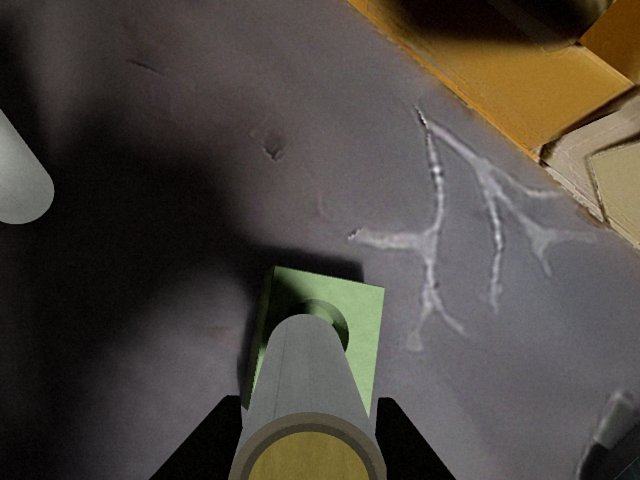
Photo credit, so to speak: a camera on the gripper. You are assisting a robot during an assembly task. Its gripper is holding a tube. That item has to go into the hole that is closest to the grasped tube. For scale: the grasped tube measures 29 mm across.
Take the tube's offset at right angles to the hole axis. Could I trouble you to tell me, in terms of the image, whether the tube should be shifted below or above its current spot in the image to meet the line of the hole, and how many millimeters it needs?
Above, 6 mm
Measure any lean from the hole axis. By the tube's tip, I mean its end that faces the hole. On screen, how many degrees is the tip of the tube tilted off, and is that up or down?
12.5°, up
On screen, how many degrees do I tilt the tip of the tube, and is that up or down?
12.5°, down
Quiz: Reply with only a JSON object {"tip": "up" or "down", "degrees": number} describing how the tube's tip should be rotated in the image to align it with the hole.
{"tip": "down", "degrees": 12.5}
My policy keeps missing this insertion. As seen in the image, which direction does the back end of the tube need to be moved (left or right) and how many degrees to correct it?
Right, 12.8 degrees
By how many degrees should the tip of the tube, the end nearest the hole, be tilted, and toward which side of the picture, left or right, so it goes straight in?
12.8° to the left
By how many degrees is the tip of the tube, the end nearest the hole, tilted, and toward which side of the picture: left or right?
12.8° to the right
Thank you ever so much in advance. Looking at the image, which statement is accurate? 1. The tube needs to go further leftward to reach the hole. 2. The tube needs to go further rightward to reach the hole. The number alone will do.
2
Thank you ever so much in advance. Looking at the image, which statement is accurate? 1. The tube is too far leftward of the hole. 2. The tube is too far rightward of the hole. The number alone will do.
1
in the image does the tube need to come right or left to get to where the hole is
right
